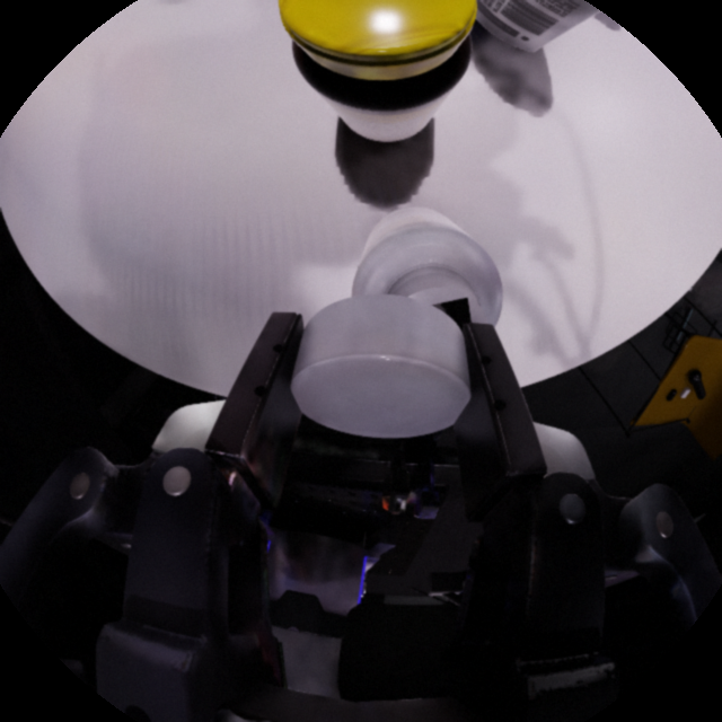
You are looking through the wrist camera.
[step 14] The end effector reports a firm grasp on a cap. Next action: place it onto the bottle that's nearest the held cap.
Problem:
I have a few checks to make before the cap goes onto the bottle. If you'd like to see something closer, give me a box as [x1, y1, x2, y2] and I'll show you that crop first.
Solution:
[230, 130, 570, 470]
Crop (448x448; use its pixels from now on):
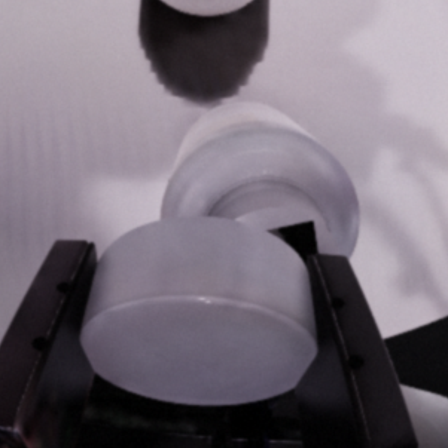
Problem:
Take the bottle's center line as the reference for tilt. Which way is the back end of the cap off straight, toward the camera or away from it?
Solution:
Away from the camera, by 20.1°.
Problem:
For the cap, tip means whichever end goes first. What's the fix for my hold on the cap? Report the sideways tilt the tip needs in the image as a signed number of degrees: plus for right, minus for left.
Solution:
-3.9°
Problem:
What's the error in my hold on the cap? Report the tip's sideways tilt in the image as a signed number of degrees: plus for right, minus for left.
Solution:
3.9°
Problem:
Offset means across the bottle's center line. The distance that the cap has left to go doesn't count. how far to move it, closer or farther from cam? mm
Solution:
farther, 5.8 mm
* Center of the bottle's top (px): [273, 273]
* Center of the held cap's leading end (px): [202, 295]
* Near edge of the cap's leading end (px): [178, 216]
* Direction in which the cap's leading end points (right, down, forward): [0.09, -0.83, 0.55]
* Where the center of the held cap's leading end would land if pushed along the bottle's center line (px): [203, 256]
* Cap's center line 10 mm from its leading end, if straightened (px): [200, 330]
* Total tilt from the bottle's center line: 20.4 deg
